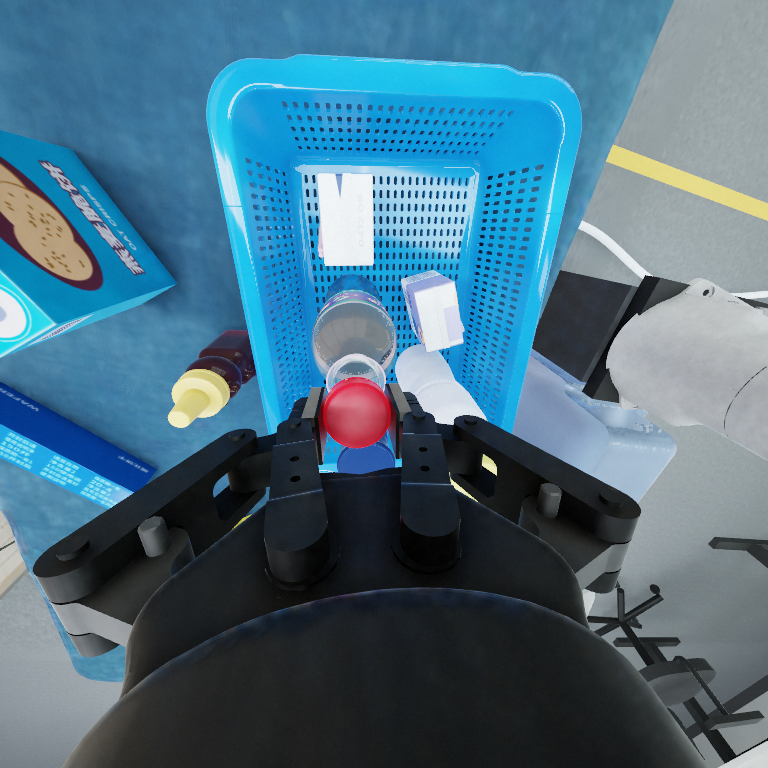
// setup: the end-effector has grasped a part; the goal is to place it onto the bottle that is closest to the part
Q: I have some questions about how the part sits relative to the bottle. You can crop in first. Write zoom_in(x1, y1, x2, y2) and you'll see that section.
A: zoom_in(310, 340, 420, 450)
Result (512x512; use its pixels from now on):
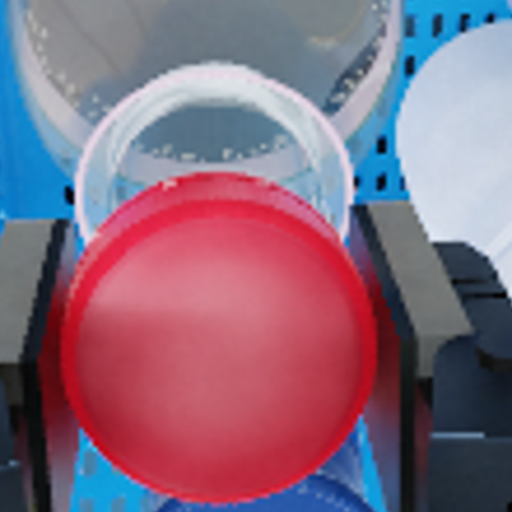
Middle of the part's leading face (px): (216,316)
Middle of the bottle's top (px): (218,269)
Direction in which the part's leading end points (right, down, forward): [-0.11, -0.16, 0.98]
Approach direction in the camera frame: [-0.10, -0.45, 0.89]
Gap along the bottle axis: 7.7 mm
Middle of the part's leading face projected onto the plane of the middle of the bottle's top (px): (215,279)
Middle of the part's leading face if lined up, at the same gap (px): (220,305)
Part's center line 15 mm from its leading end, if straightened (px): (219,397)
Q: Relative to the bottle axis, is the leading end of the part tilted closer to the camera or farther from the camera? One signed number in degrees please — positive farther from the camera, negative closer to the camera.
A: 18
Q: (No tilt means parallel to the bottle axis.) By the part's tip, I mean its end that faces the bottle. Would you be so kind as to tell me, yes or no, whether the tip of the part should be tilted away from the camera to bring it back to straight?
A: No
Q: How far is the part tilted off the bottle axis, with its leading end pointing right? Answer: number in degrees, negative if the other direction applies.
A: -1
